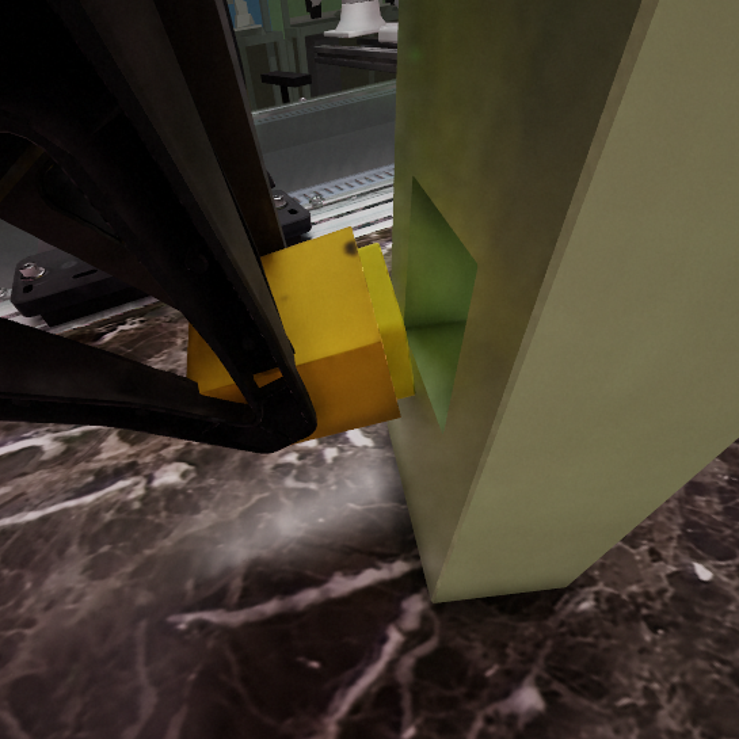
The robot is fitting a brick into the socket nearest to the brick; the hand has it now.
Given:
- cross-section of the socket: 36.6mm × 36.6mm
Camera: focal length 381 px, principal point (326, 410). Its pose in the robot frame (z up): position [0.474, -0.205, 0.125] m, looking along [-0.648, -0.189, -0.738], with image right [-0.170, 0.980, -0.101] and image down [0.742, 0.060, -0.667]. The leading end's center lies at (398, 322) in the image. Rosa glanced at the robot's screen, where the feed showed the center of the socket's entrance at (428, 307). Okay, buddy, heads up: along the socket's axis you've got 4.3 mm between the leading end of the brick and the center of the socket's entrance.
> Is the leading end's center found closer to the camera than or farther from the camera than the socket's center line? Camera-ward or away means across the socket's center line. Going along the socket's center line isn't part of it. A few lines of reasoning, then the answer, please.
Leading end at (398, 322), socket at (428, 307)
Gap along the axis ≈ 4.3 mm
Pushed straight in, it lands at (417, 319)
Its miss has a component of 11.8 px farther from the camera
Scale that way ≈ 1.21 px/mm
Offset = 11.8 / 1.21 = 9.8 mm
Answer: Farther
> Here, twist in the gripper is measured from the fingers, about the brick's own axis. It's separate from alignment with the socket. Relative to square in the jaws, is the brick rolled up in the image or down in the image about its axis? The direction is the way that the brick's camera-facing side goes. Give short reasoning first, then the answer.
Across its leading end, its midline runs from (385, 280) to (412, 370)
Square in the fingers, that would run from (387, 290) to (411, 361)
So it's rolled about 13° down in the image
Answer: Down
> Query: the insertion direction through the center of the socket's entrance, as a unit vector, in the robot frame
[-0.25, 0.97, 0.00]
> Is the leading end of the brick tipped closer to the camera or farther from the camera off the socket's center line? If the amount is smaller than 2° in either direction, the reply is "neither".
Closer
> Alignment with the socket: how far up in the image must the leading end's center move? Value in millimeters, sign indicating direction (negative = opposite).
2.2
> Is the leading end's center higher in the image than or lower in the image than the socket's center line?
Lower
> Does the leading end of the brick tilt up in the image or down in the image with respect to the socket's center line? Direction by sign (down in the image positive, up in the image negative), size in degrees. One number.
-9
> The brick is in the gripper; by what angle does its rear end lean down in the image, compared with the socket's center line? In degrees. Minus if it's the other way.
9
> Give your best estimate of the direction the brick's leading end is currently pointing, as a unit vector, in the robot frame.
[-0.23, 0.95, 0.20]
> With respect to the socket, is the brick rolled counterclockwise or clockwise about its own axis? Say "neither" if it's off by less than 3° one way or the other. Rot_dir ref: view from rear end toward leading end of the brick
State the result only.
Clockwise
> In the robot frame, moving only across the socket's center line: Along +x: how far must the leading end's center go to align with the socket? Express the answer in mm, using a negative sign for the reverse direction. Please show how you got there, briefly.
Move down in the image ≈ -2.2 mm, along [0.56, 0.15, -0.82]
Move farther from the camera ≈ -9.7 mm, along [-0.79, -0.21, -0.58]
x: -2.2 × 0.56 + -9.7 × -0.79 = 6.4 mm
Answer: 6.4
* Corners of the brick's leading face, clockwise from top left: (377, 235), (406, 331), (417, 399), (392, 316)
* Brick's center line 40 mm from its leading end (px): (236, 369)
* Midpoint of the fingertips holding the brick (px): (286, 377)
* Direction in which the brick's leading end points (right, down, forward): [0.95, -0.25, -0.18]
